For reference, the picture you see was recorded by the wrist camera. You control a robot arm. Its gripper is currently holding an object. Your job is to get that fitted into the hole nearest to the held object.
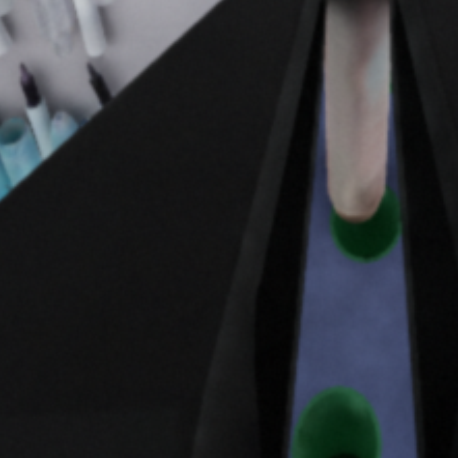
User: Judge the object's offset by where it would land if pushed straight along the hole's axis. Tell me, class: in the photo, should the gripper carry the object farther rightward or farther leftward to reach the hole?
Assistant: It should carry it farther rightward.

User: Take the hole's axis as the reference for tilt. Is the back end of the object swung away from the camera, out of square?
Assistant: Yes

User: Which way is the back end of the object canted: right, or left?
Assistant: It's canted right.

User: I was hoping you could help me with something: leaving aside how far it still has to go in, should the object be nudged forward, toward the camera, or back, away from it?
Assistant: forward

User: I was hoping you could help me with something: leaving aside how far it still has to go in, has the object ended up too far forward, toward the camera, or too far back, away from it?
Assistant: back
